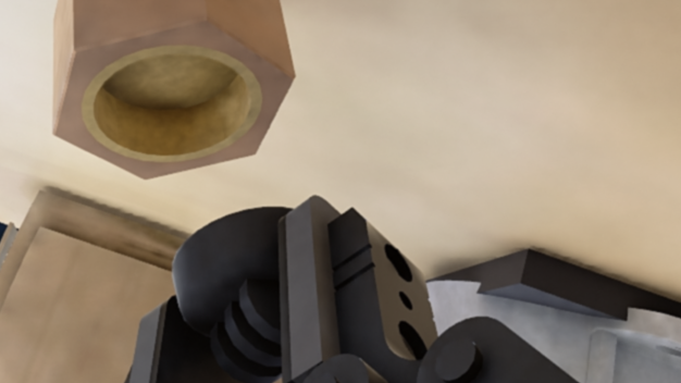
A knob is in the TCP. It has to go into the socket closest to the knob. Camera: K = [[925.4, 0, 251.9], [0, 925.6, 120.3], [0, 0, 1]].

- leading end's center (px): (248, 253)
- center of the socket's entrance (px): (172, 107)
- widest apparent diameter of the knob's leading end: 157 px
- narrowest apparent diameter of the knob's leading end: 84 px
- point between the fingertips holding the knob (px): (266, 315)
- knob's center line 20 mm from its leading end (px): (278, 357)
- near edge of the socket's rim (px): (164, 54)
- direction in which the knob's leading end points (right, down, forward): [-0.24, -0.73, 0.64]
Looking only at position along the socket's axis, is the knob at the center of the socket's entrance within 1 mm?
no
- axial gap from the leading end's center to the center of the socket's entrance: 35.7 mm
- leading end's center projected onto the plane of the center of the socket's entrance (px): (225, 95)
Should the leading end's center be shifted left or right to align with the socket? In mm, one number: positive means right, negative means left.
-10.5
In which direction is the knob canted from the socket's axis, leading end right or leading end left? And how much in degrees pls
left, 6.8°
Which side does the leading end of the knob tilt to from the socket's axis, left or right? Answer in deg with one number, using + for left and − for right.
6.8
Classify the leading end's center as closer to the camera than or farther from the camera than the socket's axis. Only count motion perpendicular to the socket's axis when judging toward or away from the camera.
closer
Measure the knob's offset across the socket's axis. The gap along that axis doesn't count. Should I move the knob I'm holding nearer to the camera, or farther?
I should move it farther.
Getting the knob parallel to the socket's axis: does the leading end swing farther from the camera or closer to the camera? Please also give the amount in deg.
closer, 2.2°
